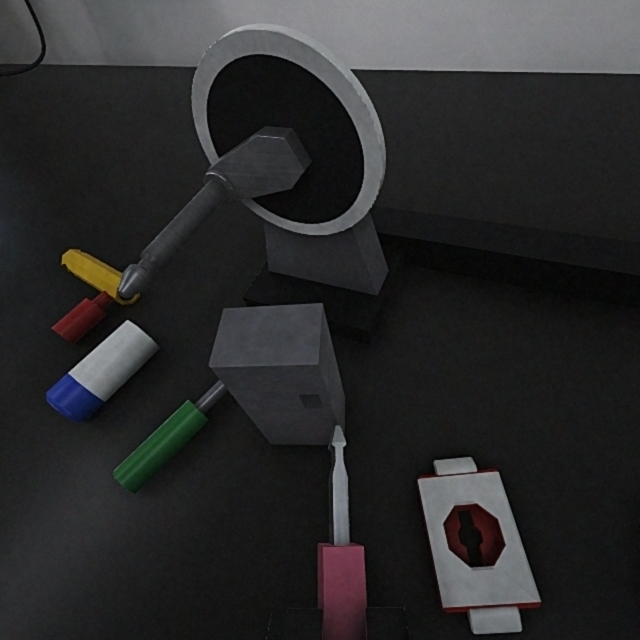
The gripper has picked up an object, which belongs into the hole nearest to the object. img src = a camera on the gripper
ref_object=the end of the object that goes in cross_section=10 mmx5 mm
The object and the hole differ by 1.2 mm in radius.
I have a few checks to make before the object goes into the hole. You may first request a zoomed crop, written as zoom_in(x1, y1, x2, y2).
zoom_in(230, 390, 410, 570)
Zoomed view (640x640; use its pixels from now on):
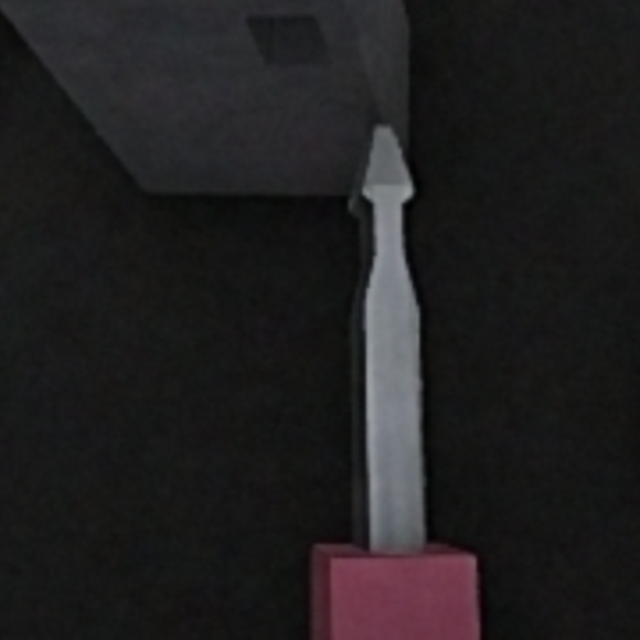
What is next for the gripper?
Tilt the object's back end 4° left and 8° towards the camera, pivoting on its leading end. Roll it 15° counterclockwise, as seen from its back end. Shift the object 9.5 mm left and 0.8 mm away from the camera. Then slide it straight in.
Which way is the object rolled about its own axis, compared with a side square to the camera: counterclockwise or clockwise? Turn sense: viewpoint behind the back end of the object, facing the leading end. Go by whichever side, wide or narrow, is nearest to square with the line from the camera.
Clockwise
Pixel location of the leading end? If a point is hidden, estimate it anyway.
(378, 132)
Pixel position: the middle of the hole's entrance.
(289, 41)
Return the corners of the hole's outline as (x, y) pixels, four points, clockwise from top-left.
(243, 16), (315, 15), (333, 65), (266, 65)
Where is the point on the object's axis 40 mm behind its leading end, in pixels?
(390, 613)
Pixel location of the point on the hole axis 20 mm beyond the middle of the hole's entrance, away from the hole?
(275, 238)
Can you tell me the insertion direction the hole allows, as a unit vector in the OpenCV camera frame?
[0.06, -0.80, 0.59]
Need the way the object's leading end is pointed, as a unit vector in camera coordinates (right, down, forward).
[0.00, -0.88, 0.47]
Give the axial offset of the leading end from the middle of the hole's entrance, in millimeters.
9.4 mm
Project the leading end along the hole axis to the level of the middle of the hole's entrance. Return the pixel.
(381, 43)
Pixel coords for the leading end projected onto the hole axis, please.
(283, 129)
